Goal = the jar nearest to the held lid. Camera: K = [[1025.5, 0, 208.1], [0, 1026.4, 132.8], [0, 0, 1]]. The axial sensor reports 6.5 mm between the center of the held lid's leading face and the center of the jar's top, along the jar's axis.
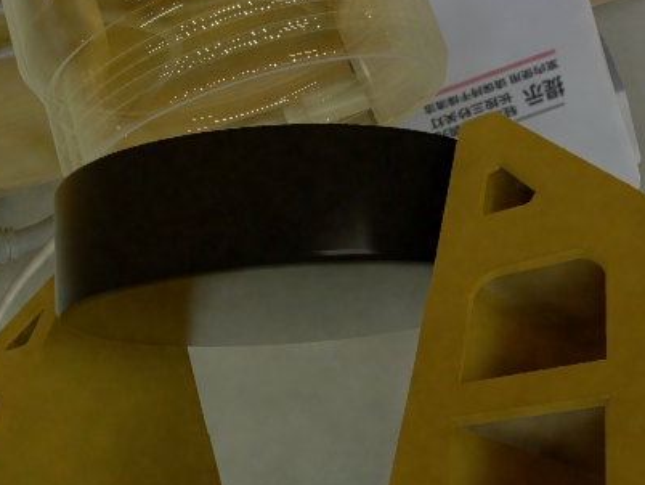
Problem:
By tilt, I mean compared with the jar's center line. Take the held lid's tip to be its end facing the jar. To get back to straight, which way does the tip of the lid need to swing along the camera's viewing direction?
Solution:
Toward the camera
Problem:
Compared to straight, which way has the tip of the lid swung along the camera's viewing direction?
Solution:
Away from the camera
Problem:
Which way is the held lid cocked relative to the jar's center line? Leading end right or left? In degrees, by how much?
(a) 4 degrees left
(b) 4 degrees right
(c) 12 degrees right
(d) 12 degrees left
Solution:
c
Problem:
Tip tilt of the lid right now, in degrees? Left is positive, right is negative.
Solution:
-12°
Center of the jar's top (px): (261, 137)
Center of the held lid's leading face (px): (277, 190)
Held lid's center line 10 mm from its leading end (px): (284, 278)
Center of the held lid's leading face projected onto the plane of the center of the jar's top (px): (260, 137)
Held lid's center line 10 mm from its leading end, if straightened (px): (304, 275)
